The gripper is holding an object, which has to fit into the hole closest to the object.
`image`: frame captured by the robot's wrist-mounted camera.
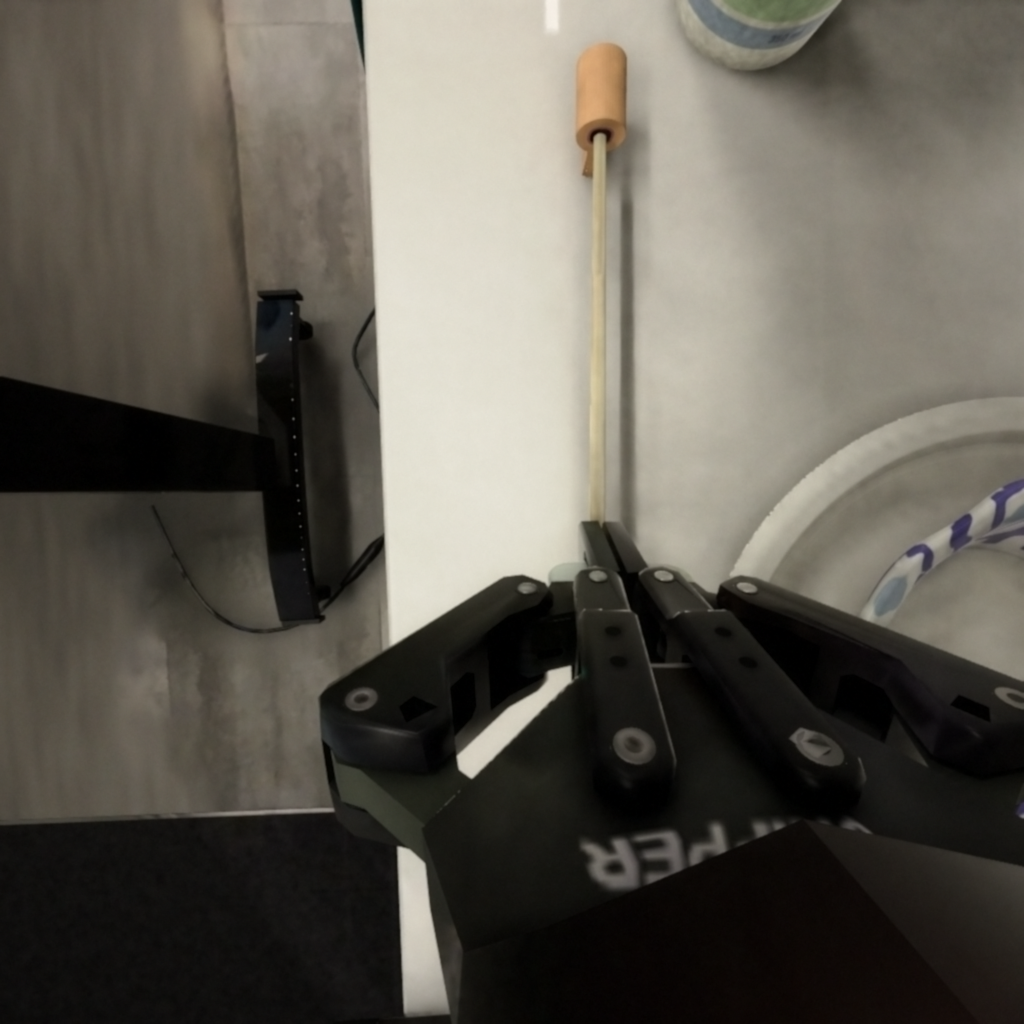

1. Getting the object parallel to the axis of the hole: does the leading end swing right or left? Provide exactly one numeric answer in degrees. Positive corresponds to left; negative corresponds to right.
0

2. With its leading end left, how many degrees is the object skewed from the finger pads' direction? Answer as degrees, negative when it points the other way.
0

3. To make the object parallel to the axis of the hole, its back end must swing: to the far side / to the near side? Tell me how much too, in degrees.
Far side, 2°

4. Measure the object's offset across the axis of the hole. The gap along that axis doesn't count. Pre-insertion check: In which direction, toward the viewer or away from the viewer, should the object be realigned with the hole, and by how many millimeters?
Away from the viewer, 3.4 mm

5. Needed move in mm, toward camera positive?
-3.4 mm

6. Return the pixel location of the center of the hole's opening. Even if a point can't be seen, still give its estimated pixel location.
(600, 136)

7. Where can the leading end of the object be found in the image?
(599, 136)

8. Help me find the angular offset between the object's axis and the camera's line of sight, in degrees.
54°

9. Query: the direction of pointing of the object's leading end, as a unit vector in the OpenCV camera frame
[0.00, -1.00, -0.02]

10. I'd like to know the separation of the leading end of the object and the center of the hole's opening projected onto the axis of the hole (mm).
2.2 mm

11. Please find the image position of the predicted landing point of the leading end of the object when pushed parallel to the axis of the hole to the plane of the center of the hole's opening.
(600, 129)

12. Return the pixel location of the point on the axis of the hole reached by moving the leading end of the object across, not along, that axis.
(600, 143)

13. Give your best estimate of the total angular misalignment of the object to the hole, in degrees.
2°
